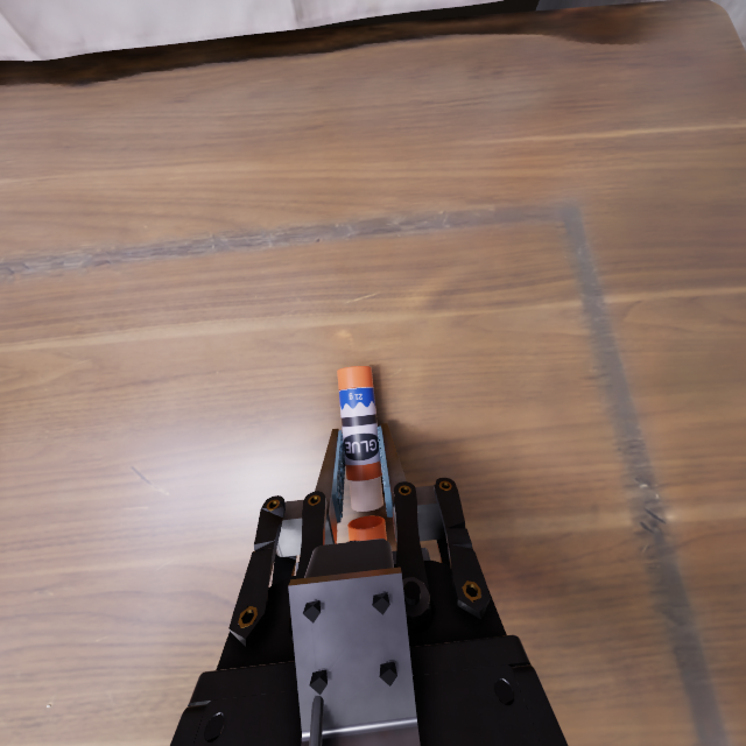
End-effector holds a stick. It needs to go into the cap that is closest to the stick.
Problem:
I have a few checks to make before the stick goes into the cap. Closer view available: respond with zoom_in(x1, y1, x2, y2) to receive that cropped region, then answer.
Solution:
zoom_in(230, 350, 440, 560)
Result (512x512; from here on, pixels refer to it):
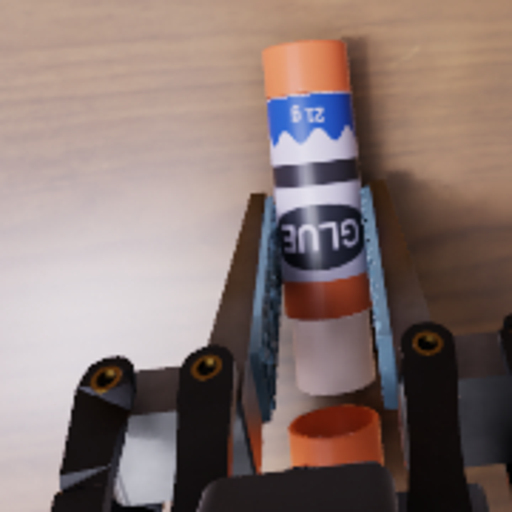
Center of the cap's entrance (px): (333, 421)
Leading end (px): (336, 379)
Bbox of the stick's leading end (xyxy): [297, 365, 375, 395]
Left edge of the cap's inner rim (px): (292, 426)
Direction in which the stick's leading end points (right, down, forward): [0.10, 0.99, -0.13]
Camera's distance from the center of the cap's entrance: 21.4 cm
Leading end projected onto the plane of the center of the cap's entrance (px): (340, 418)
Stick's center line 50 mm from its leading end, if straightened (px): (319, 205)
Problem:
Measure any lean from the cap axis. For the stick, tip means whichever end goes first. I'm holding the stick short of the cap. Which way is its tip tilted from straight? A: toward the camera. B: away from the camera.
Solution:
B
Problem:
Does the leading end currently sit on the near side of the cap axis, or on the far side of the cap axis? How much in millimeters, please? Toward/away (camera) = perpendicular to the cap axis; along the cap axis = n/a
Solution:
Hard to tell from this view: somewhere between 7.0 mm to the near side and 4.0 mm to the far side. I'd look again from closer, or from another side.
